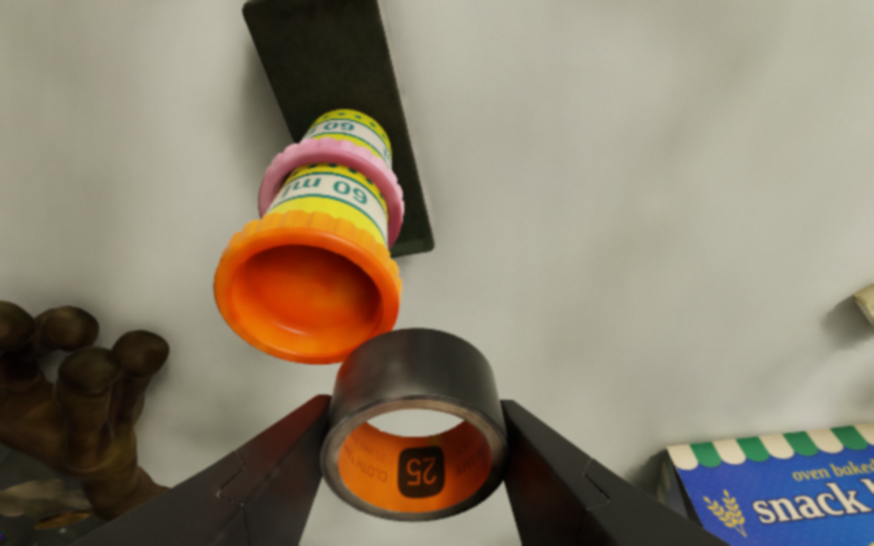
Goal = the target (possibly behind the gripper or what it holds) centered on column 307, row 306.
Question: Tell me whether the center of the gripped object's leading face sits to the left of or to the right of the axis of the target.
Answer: right
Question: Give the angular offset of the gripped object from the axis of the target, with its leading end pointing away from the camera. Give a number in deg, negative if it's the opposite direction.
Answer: 9
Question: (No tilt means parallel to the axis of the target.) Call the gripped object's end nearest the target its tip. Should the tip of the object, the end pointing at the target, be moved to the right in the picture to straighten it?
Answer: No
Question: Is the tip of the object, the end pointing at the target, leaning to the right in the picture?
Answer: Yes
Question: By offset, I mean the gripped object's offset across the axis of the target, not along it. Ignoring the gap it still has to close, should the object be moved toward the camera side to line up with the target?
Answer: Yes
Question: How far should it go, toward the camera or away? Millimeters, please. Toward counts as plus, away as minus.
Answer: +19 mm
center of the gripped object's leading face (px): (415,391)
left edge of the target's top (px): (212,296)
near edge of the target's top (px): (308,231)
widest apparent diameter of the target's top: 189 px
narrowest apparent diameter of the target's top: 133 px
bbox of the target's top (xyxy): [213, 231, 398, 366]
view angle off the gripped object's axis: 43°
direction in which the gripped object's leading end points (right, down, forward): [-0.02, -0.49, 0.87]
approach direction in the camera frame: [-0.03, -0.62, 0.78]
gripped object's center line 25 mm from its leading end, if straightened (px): (414,473)
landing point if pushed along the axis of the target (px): (415,363)
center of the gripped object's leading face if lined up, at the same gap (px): (300,333)
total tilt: 9°
